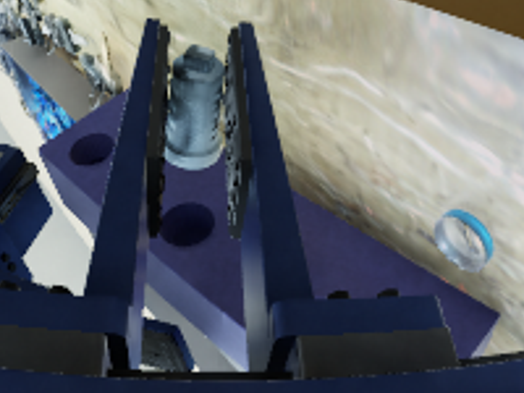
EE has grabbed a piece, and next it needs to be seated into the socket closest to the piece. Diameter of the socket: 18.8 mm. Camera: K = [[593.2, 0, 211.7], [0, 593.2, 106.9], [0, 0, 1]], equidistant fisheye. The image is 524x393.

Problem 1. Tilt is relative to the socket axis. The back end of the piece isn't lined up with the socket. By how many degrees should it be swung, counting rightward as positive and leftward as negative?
-14°

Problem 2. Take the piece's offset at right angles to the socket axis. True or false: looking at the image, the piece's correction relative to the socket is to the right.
False

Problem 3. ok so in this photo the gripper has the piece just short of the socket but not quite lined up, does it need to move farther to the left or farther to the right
farther to the left

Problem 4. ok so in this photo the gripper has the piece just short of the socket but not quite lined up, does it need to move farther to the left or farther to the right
farther to the left
